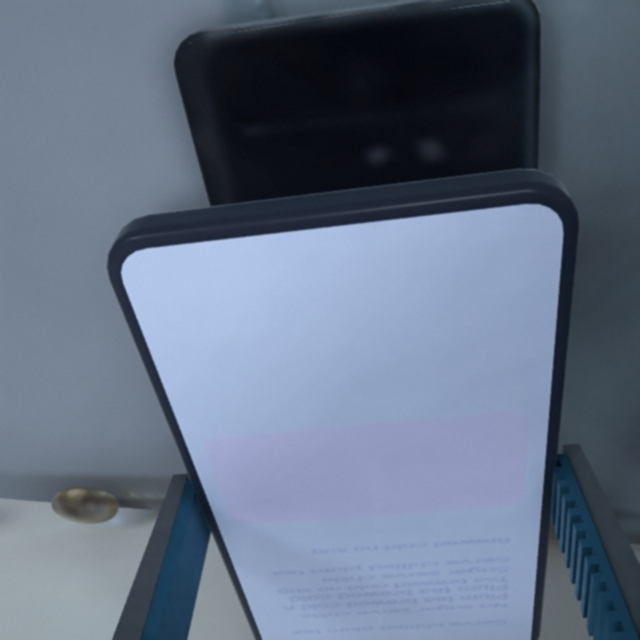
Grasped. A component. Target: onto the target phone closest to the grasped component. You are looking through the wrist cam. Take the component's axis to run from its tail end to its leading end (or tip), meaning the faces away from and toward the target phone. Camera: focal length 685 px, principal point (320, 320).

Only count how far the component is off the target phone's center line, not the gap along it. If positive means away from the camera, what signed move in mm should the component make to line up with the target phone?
-8.1 mm
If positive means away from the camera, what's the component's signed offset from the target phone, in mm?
+8.1 mm
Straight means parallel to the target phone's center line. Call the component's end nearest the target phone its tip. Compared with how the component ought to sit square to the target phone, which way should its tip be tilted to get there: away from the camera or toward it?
Away from the camera
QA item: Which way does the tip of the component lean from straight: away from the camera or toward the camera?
The tip leans 5° toward the camera.
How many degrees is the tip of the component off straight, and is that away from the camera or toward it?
5°, toward the camera
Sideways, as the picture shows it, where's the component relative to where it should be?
Too far left
